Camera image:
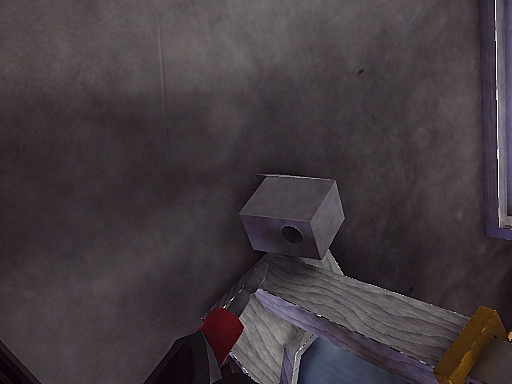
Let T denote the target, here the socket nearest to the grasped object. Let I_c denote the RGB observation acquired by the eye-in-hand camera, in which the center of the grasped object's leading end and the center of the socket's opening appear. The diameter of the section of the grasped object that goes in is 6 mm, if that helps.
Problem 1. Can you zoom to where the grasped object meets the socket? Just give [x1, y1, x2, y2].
[220, 210, 330, 320]
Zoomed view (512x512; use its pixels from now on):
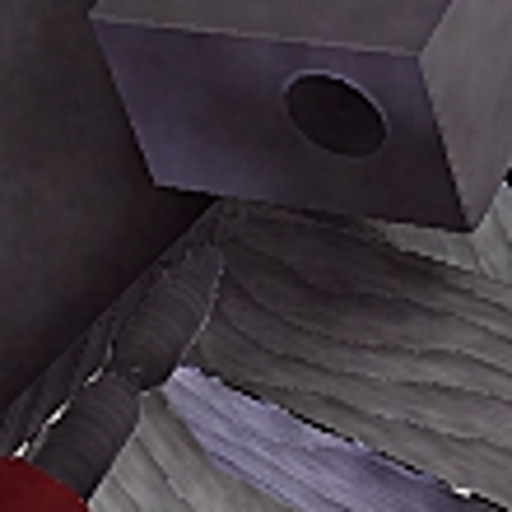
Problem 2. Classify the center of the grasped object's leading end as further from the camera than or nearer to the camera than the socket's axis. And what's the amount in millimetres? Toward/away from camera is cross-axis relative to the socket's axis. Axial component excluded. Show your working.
Leading end at (213, 252), socket at (334, 116)
Gap along the axis ≈ 15.0 mm
Pushed straight in, it lands at (283, 143)
Its miss has a component of 50.4 px further from the camera
Scale that way ≈ 6.47 px/mm
Offset = 50.4 / 6.47 = 7.8 mm
Answer: Further, 7.8 mm
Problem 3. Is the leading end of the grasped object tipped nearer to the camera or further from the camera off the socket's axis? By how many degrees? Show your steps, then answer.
If it were straight, the grasped object would be seen about 56° from end-on
It's seen about 54° from end-on
Its back end leans 56 - 54 = 2° nearer to the camera, so its leading end points further from the camera
Answer: Further, 2°
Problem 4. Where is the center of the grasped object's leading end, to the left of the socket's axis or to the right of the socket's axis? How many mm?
Left, 2.8 mm
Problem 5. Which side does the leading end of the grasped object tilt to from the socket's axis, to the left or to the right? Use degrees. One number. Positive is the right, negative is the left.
+1
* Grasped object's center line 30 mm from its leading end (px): (49, 495)
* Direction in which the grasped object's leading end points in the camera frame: [0.47, -0.58, 0.67]
